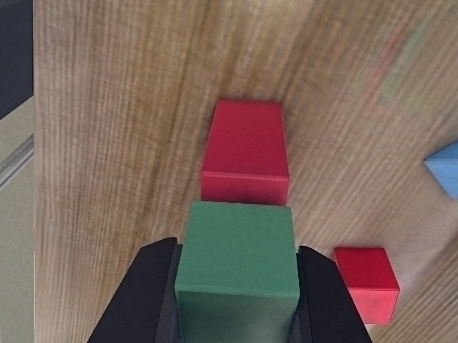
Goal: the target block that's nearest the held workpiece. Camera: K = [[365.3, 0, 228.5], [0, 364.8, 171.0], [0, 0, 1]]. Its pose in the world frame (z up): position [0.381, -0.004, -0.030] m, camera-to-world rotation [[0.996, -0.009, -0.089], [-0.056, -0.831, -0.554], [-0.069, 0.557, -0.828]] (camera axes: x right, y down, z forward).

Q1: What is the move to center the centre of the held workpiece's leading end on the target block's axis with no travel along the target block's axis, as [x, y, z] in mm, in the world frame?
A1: [0.6, 0.8, 0.0]
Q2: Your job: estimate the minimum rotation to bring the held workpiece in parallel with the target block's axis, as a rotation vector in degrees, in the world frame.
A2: [-5, 0, 0]
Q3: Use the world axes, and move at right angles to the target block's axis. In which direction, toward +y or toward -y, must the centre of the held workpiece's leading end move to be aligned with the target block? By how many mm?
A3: +y, 0.8 mm
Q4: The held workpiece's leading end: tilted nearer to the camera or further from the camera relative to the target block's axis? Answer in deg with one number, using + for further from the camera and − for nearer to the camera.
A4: -5
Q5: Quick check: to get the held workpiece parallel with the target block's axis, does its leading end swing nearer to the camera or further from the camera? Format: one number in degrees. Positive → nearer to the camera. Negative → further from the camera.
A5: -5
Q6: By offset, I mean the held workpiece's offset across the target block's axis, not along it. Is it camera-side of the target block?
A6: No.
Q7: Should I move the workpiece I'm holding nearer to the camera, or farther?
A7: I should move it nearer.
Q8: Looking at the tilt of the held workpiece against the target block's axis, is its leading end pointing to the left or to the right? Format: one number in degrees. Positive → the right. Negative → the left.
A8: 0
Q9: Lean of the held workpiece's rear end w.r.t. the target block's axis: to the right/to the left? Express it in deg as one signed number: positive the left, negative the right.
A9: 0
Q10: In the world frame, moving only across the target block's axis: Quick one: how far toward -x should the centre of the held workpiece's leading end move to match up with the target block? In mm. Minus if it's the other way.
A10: -0.6
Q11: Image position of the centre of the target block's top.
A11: (242, 210)
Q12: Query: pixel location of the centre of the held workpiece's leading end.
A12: (239, 235)
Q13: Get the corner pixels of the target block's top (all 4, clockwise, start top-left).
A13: (199, 172), (290, 178), (281, 244), (200, 238)
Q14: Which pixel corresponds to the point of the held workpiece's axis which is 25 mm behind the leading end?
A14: (235, 307)
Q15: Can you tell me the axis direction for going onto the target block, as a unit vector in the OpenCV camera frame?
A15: [0.07, -0.56, 0.83]
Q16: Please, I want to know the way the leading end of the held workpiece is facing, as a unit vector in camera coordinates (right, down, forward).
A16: [0.06, -0.62, 0.78]
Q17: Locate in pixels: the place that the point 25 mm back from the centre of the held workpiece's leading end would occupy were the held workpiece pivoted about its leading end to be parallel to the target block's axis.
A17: (235, 302)
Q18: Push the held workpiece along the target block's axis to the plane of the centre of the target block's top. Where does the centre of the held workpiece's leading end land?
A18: (240, 212)
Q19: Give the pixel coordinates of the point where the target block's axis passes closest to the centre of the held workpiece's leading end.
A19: (241, 233)
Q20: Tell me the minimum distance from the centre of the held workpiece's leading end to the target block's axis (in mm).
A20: 1.1 mm
